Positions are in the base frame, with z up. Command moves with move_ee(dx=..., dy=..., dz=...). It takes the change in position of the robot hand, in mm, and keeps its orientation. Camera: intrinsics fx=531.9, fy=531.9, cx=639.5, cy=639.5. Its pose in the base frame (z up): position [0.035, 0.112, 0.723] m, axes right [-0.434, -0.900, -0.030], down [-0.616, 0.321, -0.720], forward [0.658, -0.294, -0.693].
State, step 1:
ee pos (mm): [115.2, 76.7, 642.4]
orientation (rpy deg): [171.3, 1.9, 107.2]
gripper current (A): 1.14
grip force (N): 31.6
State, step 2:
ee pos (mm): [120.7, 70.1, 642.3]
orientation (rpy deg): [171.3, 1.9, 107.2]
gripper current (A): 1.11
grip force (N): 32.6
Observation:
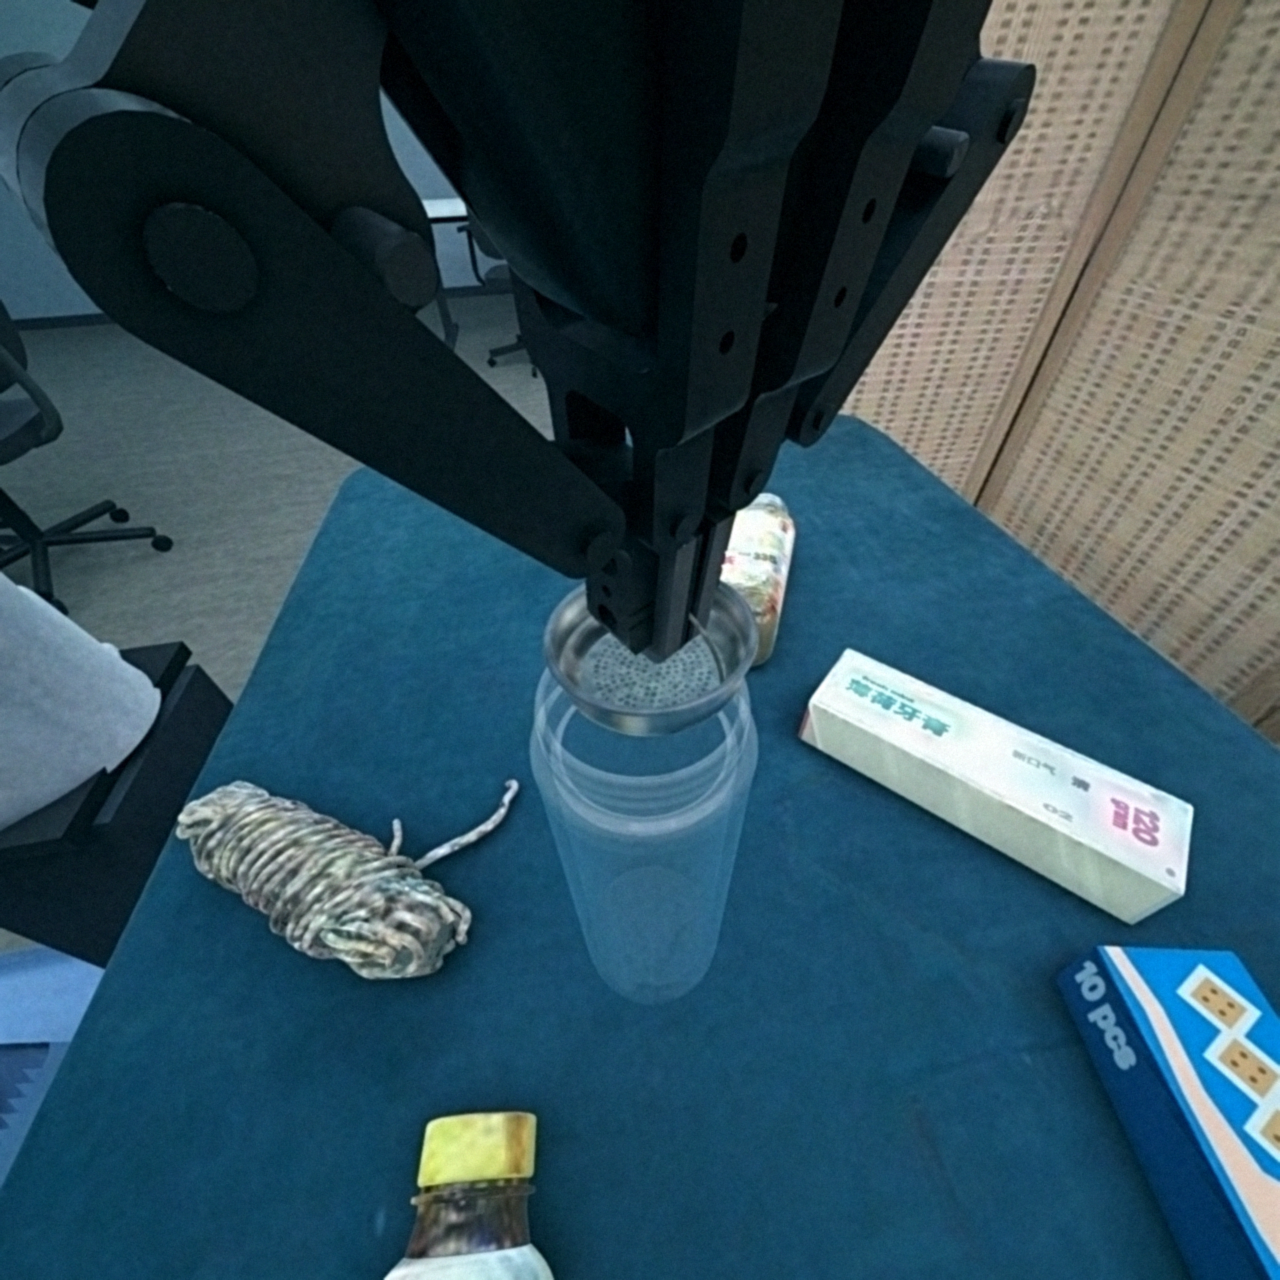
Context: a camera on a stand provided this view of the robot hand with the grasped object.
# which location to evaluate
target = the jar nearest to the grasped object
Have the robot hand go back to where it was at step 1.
move_ee(dx=-5.5, dy=6.6, dz=0.1)
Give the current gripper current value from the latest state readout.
1.11 A
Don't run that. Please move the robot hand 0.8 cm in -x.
move_ee(dx=-8.0, dy=0.0, dz=0.0)
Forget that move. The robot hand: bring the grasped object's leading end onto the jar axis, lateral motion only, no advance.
move_ee(dx=1.7, dy=2.6, dz=0.0)
